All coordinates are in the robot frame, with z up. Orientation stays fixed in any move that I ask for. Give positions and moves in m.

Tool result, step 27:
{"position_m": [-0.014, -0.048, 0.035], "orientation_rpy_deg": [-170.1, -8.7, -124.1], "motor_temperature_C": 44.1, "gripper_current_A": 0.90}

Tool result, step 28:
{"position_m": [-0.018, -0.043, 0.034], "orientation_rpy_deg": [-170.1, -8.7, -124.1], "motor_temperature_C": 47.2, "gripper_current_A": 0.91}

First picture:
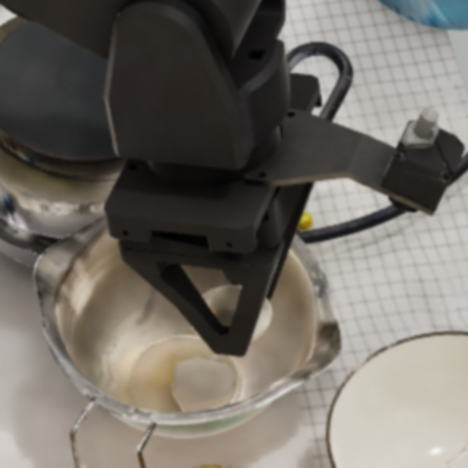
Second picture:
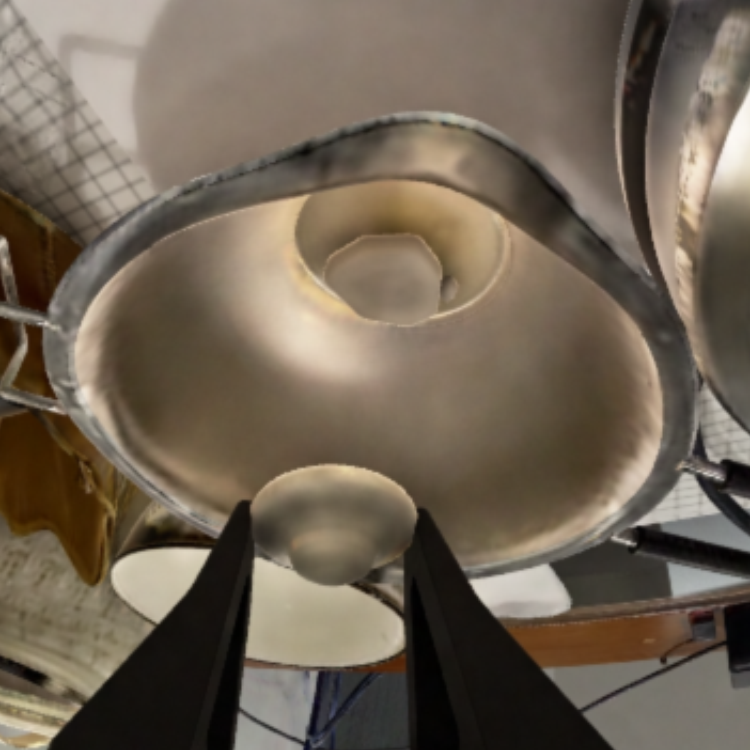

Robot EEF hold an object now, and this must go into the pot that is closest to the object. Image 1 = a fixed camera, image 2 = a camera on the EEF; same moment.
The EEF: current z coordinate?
0.034
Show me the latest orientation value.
[-170.1, -8.7, -124.1]
